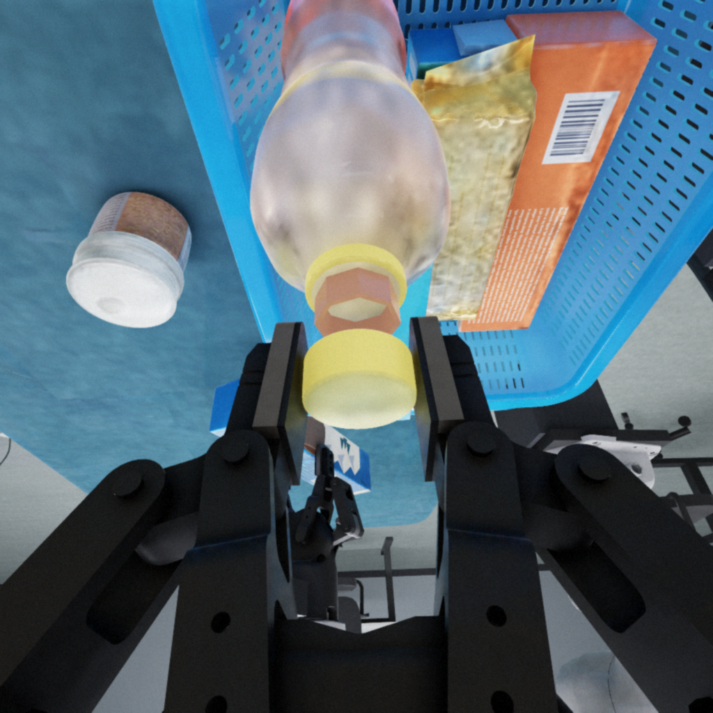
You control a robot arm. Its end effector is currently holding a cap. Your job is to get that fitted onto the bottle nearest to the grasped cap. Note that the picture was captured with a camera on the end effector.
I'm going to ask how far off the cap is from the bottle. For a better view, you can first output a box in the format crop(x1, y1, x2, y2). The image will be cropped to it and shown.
crop(300, 240, 460, 400)
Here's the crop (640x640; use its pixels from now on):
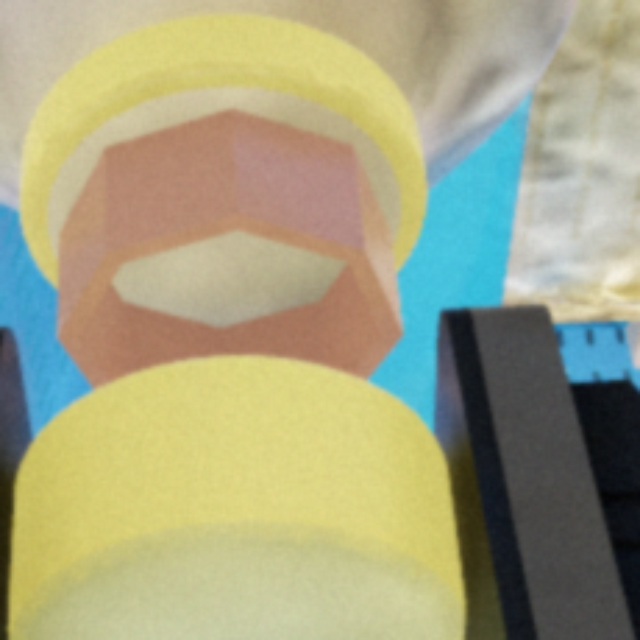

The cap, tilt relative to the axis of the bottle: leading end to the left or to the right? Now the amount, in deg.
right, 0.2°

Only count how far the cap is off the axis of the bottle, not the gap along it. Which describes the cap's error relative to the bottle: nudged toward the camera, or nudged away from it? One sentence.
It's nudged away from the camera.

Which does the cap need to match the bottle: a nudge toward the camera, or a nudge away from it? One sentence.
It needs a nudge toward the camera.

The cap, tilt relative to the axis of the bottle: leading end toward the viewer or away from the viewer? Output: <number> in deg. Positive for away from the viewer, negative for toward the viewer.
0.4

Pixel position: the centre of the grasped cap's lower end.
(231, 484)

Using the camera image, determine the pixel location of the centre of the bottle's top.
(230, 336)

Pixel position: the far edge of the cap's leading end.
(237, 598)

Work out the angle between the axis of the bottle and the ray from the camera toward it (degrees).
50.1°

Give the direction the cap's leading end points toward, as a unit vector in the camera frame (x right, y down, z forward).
[-0.04, -0.81, 0.59]

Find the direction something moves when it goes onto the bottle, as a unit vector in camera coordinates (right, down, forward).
[-0.04, -0.81, 0.58]

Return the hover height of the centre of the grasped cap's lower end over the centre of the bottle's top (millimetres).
10.0 mm

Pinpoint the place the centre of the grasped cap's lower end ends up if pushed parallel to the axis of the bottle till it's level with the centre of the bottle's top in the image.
(225, 369)

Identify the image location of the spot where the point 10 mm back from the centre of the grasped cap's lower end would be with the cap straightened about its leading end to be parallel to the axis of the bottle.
(237, 610)
